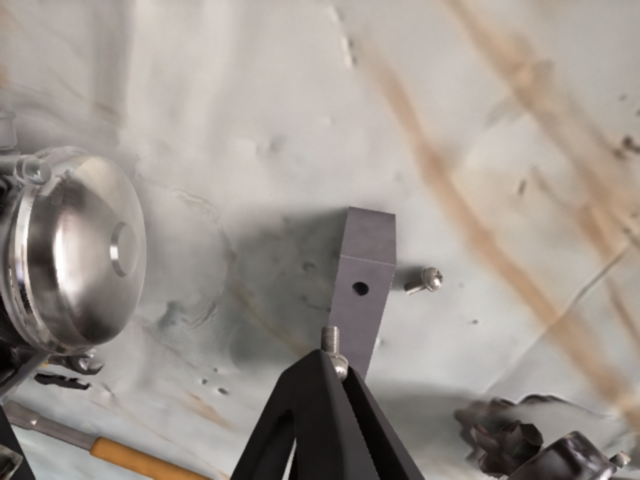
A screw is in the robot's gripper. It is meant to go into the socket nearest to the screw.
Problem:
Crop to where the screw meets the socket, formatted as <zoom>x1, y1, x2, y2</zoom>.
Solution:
<zoom>250, 240, 400, 390</zoom>
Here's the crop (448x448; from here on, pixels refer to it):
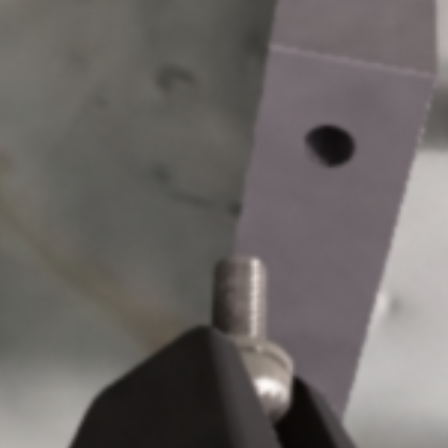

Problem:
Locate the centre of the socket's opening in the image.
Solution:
(328, 146)

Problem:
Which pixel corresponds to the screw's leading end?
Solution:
(239, 268)

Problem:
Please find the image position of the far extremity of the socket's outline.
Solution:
(325, 166)

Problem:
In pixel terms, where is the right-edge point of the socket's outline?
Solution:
(355, 150)

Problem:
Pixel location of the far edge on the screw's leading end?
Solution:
(237, 285)

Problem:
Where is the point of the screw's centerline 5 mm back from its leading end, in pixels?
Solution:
(238, 315)

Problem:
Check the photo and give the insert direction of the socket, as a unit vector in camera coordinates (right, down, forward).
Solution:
[0.14, -0.53, 0.84]

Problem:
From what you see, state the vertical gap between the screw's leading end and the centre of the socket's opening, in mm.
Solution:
21 mm

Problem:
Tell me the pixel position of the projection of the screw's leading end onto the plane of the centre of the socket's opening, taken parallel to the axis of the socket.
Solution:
(264, 126)

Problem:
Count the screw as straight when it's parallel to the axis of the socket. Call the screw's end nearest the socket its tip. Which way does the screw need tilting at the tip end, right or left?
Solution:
Right

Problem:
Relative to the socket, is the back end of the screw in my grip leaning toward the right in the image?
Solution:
Yes

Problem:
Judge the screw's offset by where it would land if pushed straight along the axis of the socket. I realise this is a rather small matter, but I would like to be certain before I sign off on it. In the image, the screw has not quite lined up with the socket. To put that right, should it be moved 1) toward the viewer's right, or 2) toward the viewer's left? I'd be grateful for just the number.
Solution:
1

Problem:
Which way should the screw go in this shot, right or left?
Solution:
It should go right.

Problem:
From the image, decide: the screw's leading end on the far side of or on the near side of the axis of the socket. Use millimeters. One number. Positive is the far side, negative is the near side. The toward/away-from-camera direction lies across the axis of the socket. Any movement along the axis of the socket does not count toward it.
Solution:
-1

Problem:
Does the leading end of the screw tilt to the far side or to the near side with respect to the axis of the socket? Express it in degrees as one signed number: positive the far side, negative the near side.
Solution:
-7

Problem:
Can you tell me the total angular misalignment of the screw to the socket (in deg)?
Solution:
9°
